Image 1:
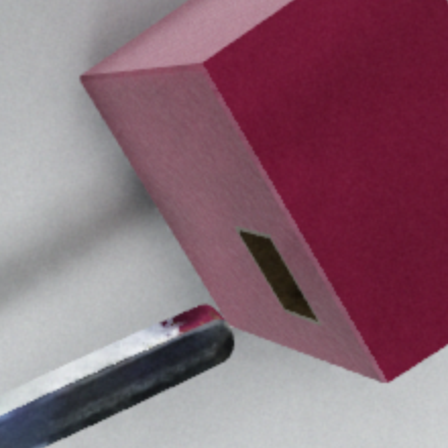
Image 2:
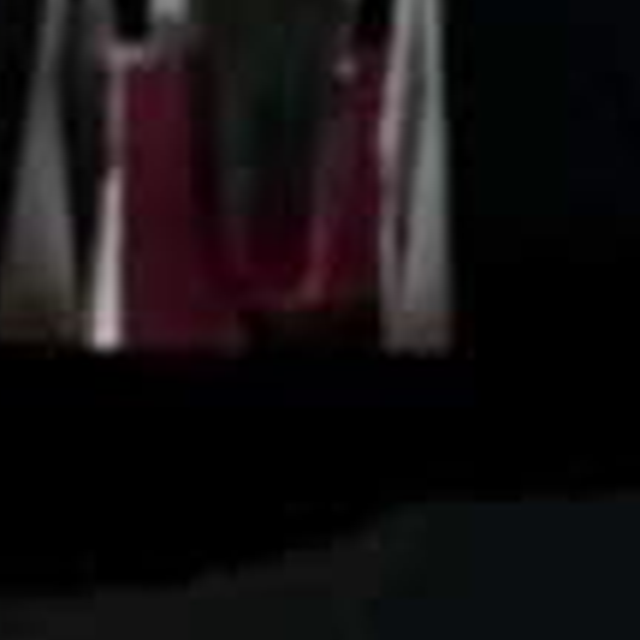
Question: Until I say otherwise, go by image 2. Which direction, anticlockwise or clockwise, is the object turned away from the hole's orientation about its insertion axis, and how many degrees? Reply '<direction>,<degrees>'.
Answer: clockwise,23

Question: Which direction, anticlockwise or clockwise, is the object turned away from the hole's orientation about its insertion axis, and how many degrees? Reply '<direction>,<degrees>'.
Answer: clockwise,23

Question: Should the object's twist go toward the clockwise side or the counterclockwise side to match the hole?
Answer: counterclockwise

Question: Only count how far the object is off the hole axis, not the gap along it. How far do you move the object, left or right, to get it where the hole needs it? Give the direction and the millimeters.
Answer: 3.4 mm right

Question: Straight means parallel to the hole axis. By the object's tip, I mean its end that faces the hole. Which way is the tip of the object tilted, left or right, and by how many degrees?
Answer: Left, 9 degrees

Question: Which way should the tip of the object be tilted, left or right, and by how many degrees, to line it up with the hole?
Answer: Right, 9 degrees

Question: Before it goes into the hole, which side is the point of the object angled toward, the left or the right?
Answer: It's angled toward the left.

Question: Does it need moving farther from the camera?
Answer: No.

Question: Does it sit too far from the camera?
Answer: Yes.

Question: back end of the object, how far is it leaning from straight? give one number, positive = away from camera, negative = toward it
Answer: +3°

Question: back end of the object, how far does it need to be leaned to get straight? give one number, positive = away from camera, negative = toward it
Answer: -3°

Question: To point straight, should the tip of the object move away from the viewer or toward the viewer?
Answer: away
